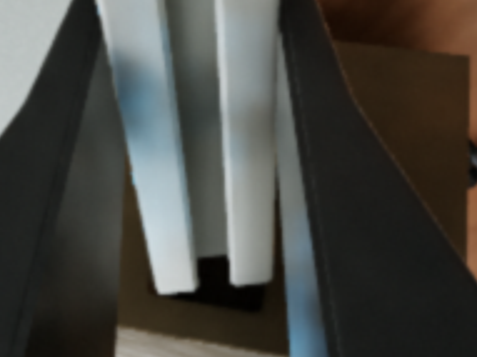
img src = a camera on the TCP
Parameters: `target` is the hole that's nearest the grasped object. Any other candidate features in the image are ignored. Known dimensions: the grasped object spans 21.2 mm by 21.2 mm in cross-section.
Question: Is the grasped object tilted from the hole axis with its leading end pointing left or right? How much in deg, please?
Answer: 6° left
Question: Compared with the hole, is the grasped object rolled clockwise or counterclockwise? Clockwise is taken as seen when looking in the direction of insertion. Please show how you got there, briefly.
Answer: Across its leading end, its midline runs from (153, 237) to (265, 225)
Matched to the hole, that would run from (154, 222) to (265, 241)
So it's rolled about 17° counterclockwise
Final answer: counterclockwise
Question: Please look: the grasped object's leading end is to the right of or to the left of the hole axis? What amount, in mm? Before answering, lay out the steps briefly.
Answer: Leading end at (209, 231), hole at (213, 243)
Gap along the axis ≈ 7.5 mm
Pushed straight in, it lands at (213, 244)
Its miss has a component of 0.2 px right
Scale that way ≈ 5.2 px/mm
Offset = 0.2 / 5.2 = 0.0 mm
Final answer: 0.0 mm
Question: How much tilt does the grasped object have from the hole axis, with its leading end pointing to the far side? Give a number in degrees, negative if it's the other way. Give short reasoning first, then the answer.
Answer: If it were straight, the grasped object would be seen about 19° from end-on
It's seen about 25° from end-on
Its rear end leans 25 - 19 = 6° to the far side, so its leading end points to the near side
Final answer: -6
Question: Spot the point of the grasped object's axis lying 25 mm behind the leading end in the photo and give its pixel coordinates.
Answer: (203, 164)
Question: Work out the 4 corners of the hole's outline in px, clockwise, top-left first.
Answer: (170, 180), (278, 196), (261, 314), (144, 293)
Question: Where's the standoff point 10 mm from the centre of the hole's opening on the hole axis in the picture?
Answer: (207, 226)
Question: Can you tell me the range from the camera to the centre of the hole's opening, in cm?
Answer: 18.1 cm
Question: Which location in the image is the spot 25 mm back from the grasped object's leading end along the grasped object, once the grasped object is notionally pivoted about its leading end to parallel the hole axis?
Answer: (193, 180)
